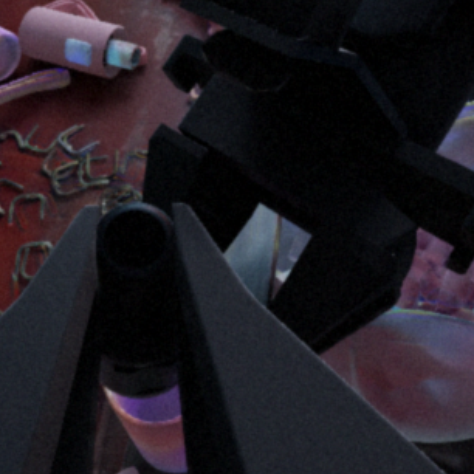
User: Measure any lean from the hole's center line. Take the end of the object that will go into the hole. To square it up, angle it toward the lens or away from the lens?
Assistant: Toward the lens
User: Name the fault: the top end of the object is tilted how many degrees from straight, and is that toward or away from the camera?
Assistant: 6 degrees toward the camera
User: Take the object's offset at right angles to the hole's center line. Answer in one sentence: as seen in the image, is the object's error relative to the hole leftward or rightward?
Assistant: Its error is leftward.
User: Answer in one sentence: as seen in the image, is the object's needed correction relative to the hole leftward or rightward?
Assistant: Its needed correction is rightward.
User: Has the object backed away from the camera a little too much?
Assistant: No
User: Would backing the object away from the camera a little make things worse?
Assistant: No
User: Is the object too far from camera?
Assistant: No
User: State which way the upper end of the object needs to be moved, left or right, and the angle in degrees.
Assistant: Left, 5 degrees
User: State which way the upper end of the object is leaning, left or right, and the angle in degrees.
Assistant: Right, 5 degrees
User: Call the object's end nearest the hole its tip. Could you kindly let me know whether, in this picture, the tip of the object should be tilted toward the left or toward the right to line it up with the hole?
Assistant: The tip should be tilted toward the right.
